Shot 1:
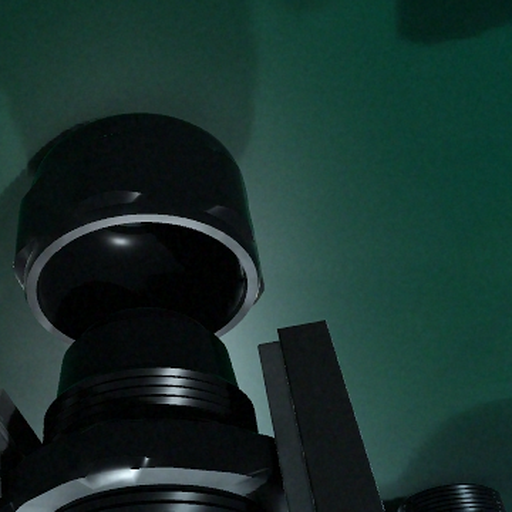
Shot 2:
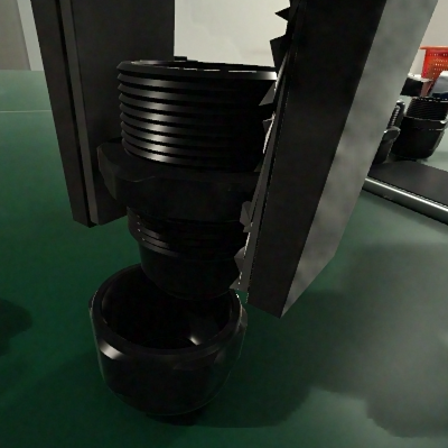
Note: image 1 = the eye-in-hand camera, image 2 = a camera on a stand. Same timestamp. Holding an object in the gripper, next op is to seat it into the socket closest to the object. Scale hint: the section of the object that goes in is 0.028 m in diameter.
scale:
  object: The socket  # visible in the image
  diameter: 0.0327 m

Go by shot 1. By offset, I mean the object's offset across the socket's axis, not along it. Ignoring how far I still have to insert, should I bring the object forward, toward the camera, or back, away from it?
I should bring it forward.

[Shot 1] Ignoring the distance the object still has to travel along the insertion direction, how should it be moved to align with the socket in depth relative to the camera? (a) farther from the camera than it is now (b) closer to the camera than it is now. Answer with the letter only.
b
